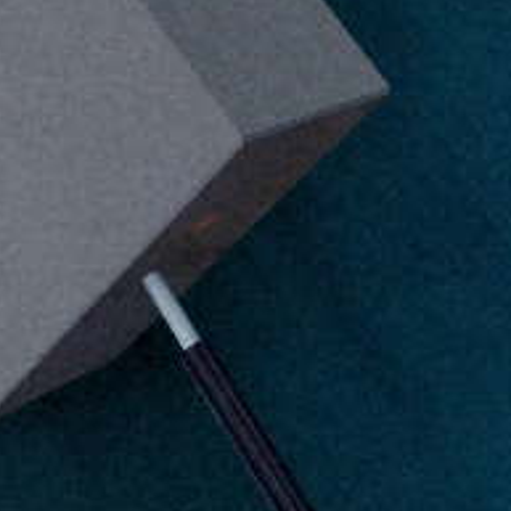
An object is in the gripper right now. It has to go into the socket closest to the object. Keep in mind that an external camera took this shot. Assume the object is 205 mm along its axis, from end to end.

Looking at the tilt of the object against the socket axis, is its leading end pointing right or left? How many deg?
4° right
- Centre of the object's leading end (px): (150, 276)
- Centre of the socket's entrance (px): (198, 226)
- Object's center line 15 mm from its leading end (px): (215, 381)
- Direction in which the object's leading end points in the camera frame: [-0.52, -0.85, 0.13]
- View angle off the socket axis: 78°
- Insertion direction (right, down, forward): [-0.57, -0.81, 0.13]
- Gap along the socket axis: 1.7 mm
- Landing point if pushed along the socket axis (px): (142, 265)
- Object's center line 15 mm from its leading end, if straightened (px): (222, 377)
